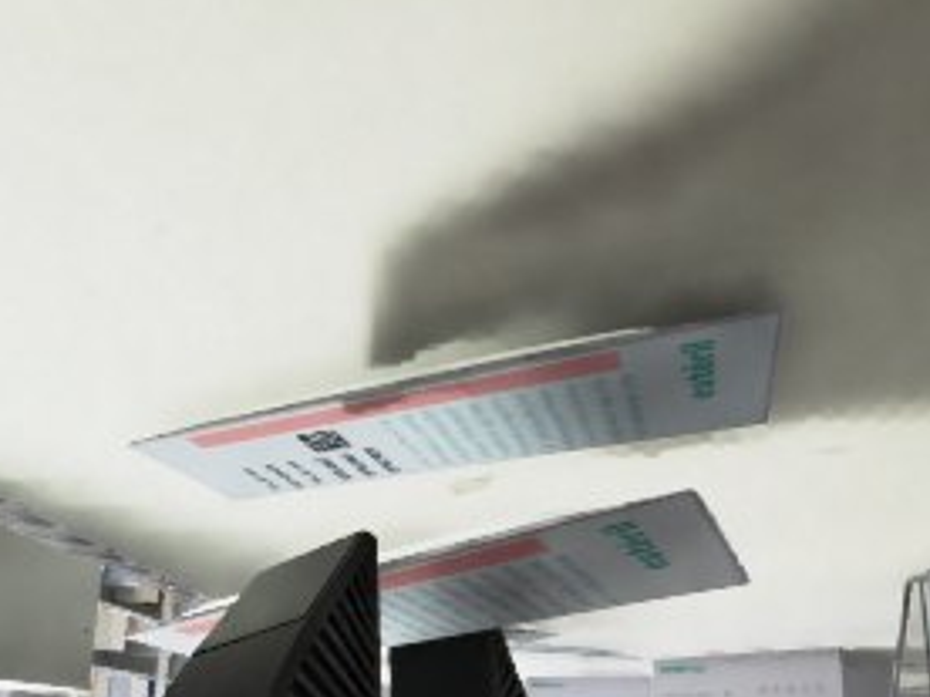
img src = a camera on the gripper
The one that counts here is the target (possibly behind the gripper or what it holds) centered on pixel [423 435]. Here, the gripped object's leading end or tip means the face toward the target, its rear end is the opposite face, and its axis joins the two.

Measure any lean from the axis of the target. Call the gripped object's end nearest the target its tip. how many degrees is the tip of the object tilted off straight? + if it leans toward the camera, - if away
-9°
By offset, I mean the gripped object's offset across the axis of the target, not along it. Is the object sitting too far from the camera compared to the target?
Yes
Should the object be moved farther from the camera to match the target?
No
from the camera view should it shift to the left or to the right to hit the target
to the right
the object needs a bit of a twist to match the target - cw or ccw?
cw
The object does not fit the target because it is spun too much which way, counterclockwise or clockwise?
counterclockwise
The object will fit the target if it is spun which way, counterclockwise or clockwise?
clockwise
